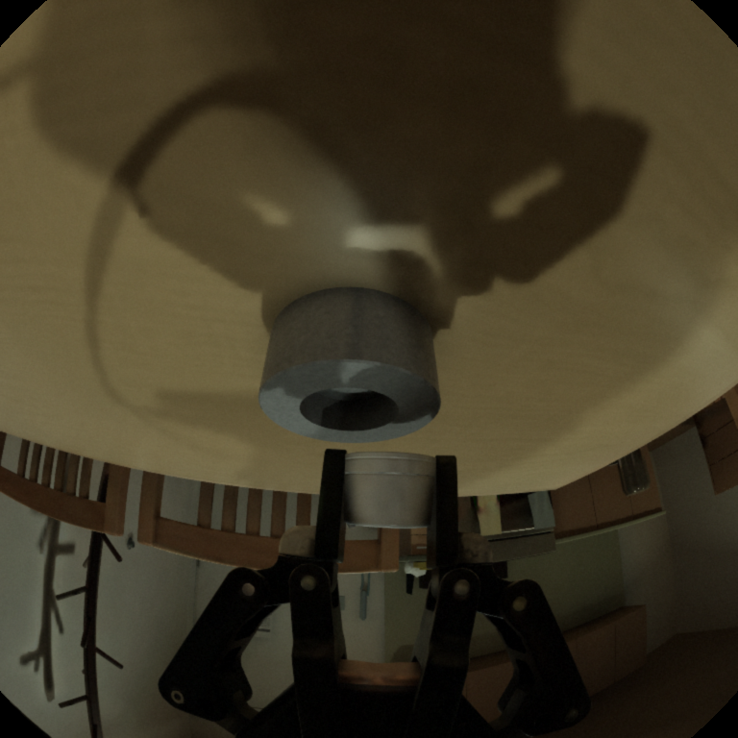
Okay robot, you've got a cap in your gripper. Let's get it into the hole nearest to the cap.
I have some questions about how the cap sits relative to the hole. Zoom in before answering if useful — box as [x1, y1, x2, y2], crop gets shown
[250, 320, 560, 630]
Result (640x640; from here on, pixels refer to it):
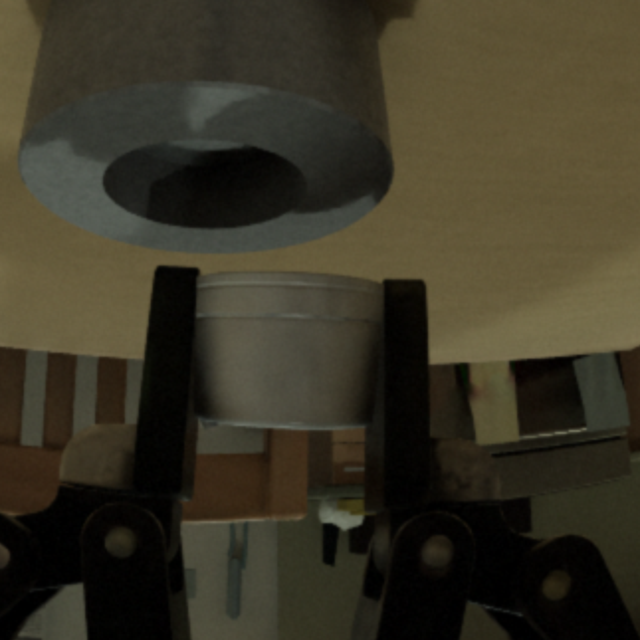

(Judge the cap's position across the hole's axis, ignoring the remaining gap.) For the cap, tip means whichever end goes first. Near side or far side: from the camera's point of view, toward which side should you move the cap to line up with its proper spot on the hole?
Near side

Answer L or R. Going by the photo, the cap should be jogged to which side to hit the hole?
L

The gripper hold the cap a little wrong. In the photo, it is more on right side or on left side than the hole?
Right side

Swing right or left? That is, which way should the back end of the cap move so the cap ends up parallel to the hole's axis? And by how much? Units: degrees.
3 degrees right

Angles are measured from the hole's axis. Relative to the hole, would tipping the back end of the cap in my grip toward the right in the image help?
Yes

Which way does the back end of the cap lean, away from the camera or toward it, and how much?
Away from the camera, 10 degrees.
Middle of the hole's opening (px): (204, 190)
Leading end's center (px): (289, 286)
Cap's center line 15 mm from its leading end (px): (285, 374)
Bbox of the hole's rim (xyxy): [102, 139, 307, 228]
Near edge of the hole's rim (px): (198, 139)
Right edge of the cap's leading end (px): (385, 289)
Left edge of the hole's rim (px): (104, 188)
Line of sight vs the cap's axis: 82 degrees
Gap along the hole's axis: 16.9 mm
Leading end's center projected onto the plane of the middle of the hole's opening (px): (287, 195)
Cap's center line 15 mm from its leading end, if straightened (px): (291, 372)
